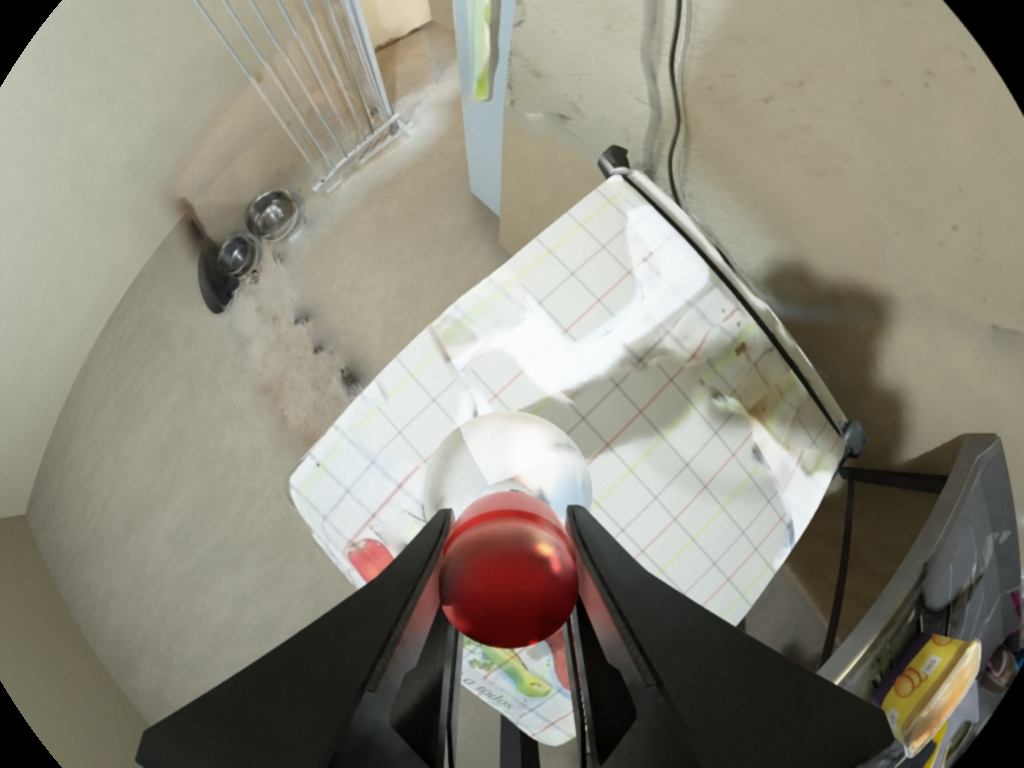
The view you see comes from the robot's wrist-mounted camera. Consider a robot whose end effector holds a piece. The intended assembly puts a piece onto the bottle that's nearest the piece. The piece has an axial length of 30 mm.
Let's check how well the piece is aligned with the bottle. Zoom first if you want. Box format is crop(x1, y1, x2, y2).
crop(460, 440, 650, 630)
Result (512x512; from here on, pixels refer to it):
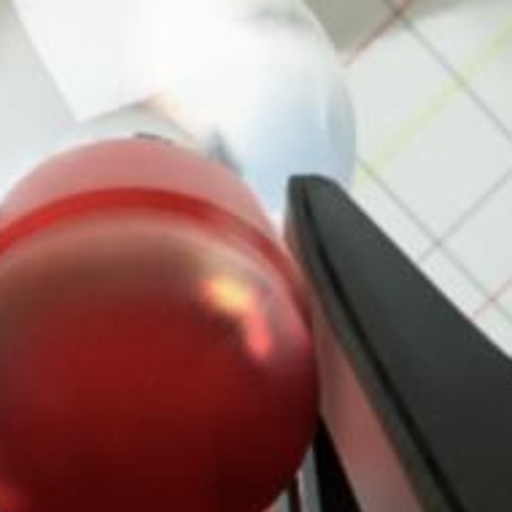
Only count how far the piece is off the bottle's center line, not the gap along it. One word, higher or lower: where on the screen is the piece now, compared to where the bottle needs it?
higher
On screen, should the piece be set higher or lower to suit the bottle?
lower
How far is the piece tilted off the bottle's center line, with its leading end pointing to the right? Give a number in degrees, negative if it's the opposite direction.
0.1
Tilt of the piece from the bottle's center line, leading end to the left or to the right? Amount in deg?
Right, 0.1 degrees
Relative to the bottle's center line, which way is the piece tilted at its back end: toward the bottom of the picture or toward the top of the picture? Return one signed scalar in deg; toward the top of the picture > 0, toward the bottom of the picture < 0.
0.4
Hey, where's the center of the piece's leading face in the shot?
[131, 283]
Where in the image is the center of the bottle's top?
[128, 225]
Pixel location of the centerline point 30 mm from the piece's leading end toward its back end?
[131, 418]
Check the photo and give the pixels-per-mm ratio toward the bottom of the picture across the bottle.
8.3
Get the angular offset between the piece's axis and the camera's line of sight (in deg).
17.8 degrees
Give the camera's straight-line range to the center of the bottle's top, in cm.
12.8 cm
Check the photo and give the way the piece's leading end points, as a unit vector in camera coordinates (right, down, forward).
[-0.01, 0.08, 1.00]
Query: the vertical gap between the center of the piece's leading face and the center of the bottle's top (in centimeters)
2.65 cm
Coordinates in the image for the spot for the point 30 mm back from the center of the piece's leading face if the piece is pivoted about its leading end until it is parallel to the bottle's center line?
[132, 421]
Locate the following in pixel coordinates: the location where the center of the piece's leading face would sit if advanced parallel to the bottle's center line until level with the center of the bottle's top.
[131, 212]
